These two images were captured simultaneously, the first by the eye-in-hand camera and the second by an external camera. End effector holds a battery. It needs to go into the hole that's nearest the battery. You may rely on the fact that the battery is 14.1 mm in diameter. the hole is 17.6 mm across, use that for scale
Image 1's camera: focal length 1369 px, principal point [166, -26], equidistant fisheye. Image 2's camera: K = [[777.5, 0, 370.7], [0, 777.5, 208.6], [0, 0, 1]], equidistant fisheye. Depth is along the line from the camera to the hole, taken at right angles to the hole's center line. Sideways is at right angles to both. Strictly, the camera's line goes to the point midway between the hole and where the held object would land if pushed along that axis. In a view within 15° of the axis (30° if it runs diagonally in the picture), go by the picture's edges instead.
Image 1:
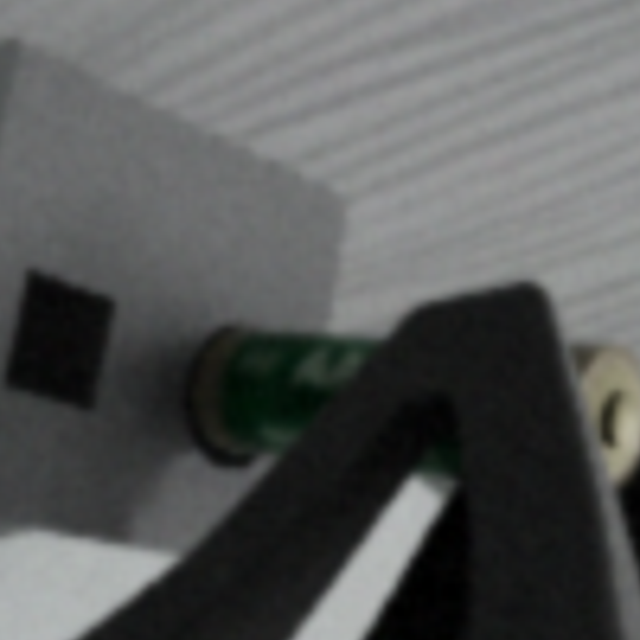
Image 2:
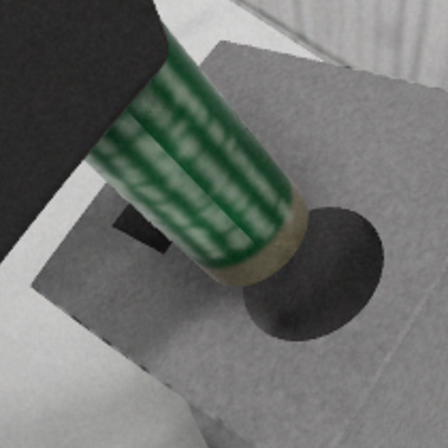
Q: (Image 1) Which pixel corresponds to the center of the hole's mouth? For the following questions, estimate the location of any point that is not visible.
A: [237, 396]
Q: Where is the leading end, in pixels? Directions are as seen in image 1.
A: [234, 389]
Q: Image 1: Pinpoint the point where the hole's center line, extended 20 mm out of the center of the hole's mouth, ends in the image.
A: [371, 405]
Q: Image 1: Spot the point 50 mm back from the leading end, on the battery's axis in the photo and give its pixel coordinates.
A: [624, 420]
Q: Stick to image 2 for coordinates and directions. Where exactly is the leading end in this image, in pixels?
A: [257, 235]
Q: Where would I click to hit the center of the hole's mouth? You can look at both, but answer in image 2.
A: [311, 271]
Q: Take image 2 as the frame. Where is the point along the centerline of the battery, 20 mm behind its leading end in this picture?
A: [156, 129]
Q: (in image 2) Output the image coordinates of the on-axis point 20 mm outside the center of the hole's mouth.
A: [226, 168]
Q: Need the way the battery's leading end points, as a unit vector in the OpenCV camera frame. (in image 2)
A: [0.39, 0.53, 0.75]
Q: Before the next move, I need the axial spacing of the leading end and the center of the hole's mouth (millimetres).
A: 5 mm
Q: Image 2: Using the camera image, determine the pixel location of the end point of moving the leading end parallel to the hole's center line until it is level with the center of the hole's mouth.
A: [275, 256]
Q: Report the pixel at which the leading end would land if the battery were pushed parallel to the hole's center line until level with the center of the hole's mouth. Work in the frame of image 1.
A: [204, 387]
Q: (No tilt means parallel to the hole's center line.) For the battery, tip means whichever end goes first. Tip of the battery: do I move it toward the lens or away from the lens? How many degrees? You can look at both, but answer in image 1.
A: Toward the lens, 2°
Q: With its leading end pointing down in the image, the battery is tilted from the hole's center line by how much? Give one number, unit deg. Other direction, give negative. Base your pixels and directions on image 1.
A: -1
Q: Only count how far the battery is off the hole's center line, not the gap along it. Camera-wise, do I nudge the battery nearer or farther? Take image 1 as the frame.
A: farther
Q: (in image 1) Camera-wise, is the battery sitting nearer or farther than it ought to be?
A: nearer
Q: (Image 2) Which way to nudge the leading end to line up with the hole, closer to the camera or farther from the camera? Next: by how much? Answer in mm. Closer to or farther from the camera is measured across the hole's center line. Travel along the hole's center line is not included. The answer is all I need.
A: closer, 5 mm
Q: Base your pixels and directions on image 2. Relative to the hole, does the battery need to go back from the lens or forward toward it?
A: Forward toward the lens, 5 mm.
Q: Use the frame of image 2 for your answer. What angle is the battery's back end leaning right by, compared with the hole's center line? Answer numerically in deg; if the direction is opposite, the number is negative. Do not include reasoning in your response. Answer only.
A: -2
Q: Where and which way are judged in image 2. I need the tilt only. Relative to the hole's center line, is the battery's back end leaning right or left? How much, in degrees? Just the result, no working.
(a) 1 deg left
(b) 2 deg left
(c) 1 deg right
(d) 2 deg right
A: b
